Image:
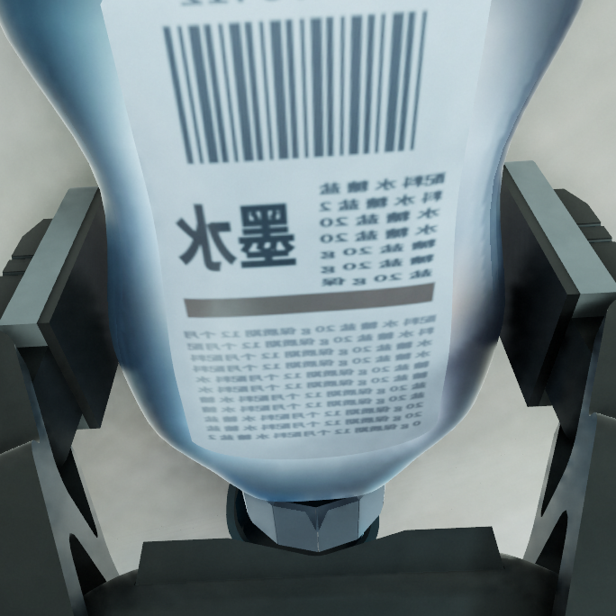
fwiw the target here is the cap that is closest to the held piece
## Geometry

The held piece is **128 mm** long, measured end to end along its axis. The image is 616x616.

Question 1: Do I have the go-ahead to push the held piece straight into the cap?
Not yet. Swing the held piece's rear end 5° right and 6° away from the camera, pivoting on its leading end. Move the held piece 2.0 mm left and 3.0 mm away from the camera. Then slide it straight in.
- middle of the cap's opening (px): (302, 503)
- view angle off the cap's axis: 37°
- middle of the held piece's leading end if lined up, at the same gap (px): (306, 471)
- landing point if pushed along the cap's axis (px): (309, 514)
